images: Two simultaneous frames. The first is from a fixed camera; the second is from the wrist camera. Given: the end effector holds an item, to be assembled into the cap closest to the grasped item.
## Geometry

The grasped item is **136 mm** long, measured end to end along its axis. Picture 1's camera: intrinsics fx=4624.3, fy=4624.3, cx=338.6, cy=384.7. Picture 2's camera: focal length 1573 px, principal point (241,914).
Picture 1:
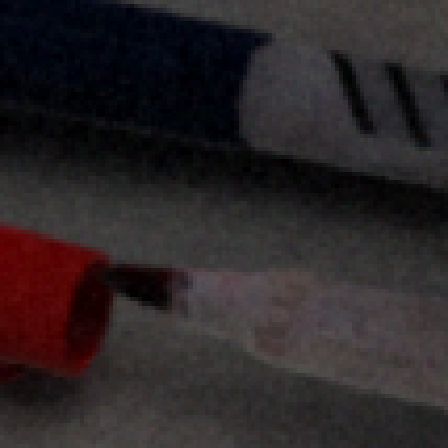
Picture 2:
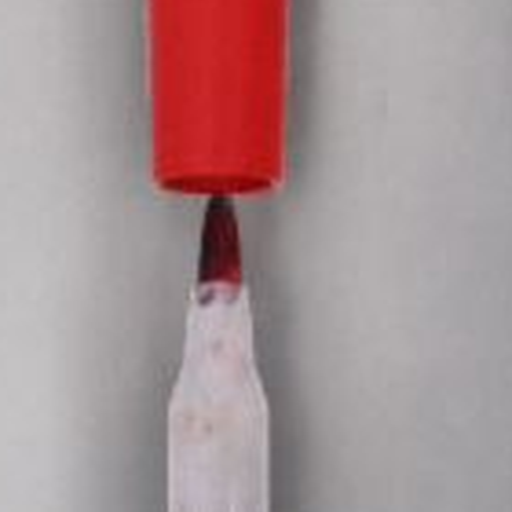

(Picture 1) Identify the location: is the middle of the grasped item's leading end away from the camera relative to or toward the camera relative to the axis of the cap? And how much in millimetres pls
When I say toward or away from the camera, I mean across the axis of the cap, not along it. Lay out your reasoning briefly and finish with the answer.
Picture 1: leading end at (102,274), cap at (89,314)
Picture 2: leading end at (220,193), cap at (217,185)
Let g be the gap along the axis, d the offset away from picture 1's camera, and s the offset downward in picture 1
s ≈ -3.5 mm
In picture 1 it looks 0.2 mm out along the axis: 0.94 g + 0.35 d = 0.2
In picture 2 it looks 0.2 mm across the axis (right is positive): 0.78 d - 0.62 s = 0.2
Solving: g = 1.2 mm, d = -2.5 mm
So: toward, 2.5 mm

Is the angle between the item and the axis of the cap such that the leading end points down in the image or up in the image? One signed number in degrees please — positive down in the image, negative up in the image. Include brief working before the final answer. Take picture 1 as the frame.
Leading end at (102,274)
20 mm back along its center line: (322,325)
If it were straight, that would be at (323,329)
The difference has a component of 3.5 px up in the image
At about 12.15 px/mm, that's 3.5 / 12.15 = 0.3 mm
Its rear end leans asin(0.3 / 20) = 1° that way, so its leading end points down in the image
So: 1

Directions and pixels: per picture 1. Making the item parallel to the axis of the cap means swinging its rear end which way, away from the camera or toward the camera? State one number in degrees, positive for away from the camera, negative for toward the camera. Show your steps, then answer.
Leading end at (102,274)
20 mm back along its center line: (322,325)
If it were straight, that would be at (323,329)
The difference has a component of 1.8 px toward the camera
At about 3.67 px/mm, that's 1.8 / 3.67 = 0.5 mm
Its rear end leans asin(0.5 / 20) = 1° that way, so its leading end points away from the camera
So: 1
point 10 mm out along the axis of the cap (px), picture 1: (198,341)
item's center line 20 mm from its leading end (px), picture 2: (218,455)
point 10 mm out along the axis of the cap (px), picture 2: (217,315)
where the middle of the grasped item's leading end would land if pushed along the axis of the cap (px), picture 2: (220,176)
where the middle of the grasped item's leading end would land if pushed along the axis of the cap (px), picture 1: (89,271)
